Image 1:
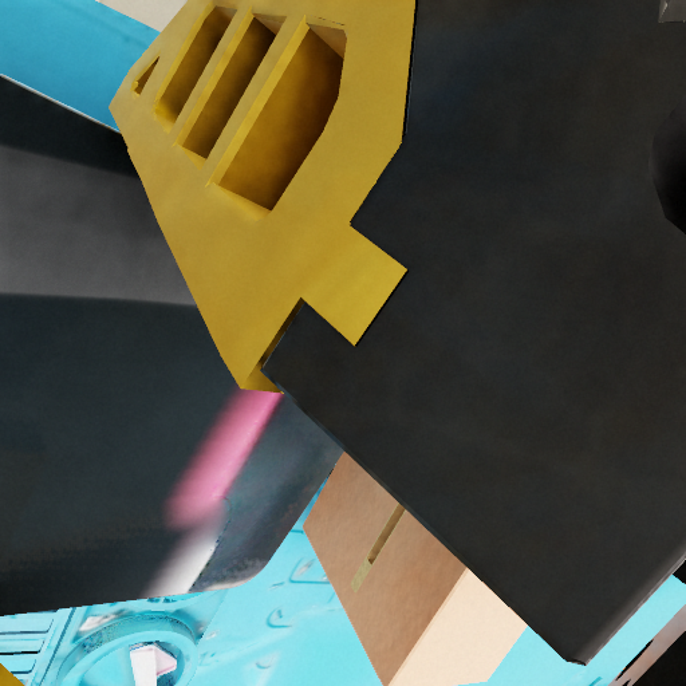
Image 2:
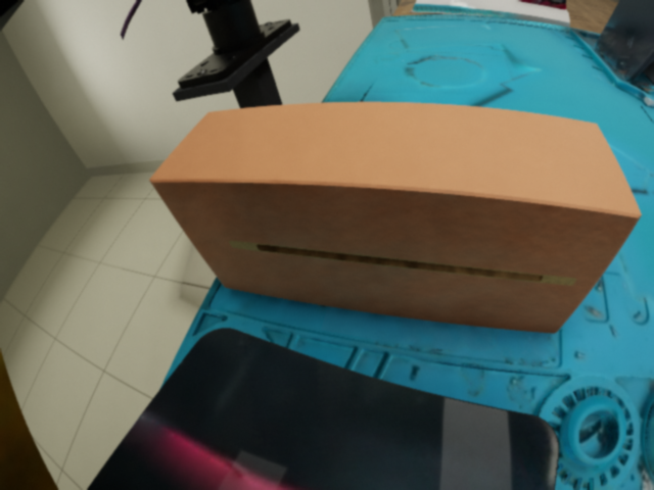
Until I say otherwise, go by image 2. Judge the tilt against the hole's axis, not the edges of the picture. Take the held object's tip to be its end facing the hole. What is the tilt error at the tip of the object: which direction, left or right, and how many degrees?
Right, 8°
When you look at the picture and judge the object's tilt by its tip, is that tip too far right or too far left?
The tip is too far right.
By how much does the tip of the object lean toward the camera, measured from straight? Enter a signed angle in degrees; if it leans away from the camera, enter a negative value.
-12°
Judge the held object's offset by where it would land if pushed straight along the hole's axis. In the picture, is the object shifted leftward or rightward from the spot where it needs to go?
It's shifted rightward.
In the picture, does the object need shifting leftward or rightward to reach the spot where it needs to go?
It needs shifting leftward.
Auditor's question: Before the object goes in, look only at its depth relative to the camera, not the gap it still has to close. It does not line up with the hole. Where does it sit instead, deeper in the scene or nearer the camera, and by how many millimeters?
Nearer the camera, 7 mm
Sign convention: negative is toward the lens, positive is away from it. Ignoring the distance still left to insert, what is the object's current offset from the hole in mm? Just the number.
-7
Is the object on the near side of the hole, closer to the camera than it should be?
Yes
